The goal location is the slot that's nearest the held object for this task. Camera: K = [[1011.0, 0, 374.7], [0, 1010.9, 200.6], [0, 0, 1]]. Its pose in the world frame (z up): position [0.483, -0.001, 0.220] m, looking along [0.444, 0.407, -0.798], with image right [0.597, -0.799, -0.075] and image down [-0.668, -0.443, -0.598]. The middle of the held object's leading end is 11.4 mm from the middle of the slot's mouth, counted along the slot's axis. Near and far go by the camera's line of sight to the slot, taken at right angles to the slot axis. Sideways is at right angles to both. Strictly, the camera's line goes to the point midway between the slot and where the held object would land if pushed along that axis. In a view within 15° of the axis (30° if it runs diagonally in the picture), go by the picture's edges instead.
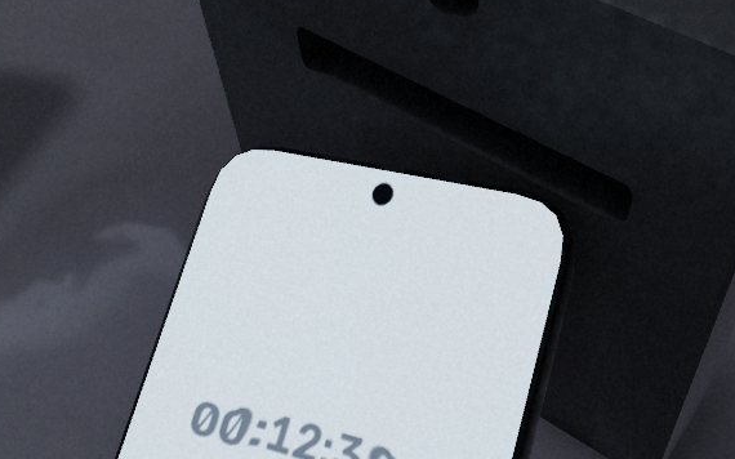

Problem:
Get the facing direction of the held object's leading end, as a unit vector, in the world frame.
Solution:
[0.90, 0.29, 0.33]
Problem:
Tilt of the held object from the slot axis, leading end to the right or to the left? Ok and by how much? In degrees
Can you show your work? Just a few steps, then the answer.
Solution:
Leading end at (398, 172)
50 mm back along its center line: (319, 439)
If it were straight, that would be at (218, 374)
The difference has a component of 122.1 px to the right
At about 5.97 px/mm, that's 122.1 / 5.97 = 20.5 mm
Its back end leans asin(20.5 / 50) = 24° that way, so its leading end points to the left
Final answer: left, 24°
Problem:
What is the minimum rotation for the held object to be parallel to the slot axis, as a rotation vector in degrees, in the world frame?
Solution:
[0, 19, -17]
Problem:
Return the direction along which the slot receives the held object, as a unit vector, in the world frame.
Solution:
[1.00, 0.00, 0.00]
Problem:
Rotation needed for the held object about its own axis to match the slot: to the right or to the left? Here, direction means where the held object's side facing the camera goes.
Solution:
right
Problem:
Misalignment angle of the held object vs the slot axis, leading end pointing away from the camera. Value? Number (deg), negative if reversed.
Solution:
-10
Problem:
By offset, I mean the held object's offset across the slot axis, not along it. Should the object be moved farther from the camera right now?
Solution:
No
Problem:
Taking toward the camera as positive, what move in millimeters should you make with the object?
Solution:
7.5 mm
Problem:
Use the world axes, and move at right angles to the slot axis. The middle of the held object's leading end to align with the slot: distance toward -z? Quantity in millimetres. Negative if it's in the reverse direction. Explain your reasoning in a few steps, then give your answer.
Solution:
Move to the right ≈ 0.8 mm, along [0.00, -0.89, -0.45]
Move further from the camera ≈ -7.5 mm, along [0.00, 0.45, -0.89]
z: 0.8 × -0.45 + -7.5 × -0.89 = 6.3 mm
Final answer: -6.3
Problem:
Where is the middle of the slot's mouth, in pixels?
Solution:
(451, 120)
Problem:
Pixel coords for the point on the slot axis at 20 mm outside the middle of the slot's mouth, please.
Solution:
(386, 193)
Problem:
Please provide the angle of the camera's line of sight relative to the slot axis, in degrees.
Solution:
57°
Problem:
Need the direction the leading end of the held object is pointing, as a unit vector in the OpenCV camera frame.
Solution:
[0.28, -0.93, 0.26]
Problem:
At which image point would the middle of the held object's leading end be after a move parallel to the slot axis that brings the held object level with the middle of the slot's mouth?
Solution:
(433, 133)
